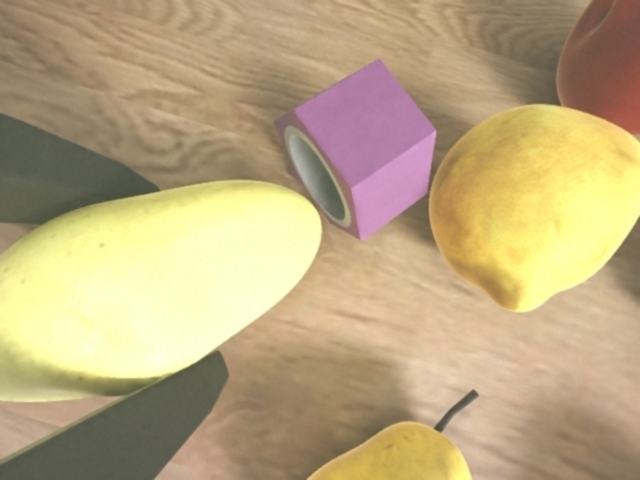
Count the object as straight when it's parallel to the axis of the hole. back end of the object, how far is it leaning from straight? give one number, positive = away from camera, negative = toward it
+2°

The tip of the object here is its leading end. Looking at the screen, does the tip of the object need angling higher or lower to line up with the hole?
Higher

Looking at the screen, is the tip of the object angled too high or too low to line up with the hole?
Too low

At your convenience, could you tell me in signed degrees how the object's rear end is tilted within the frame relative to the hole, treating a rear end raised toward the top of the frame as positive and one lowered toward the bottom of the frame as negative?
+12°

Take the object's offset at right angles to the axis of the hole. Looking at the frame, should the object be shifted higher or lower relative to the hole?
Higher

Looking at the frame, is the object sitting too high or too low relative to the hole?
Too low

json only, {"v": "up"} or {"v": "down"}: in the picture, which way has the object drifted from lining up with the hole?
{"v": "down"}

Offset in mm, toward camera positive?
5.7 mm

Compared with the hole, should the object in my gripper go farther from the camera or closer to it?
It should go farther from the camera.
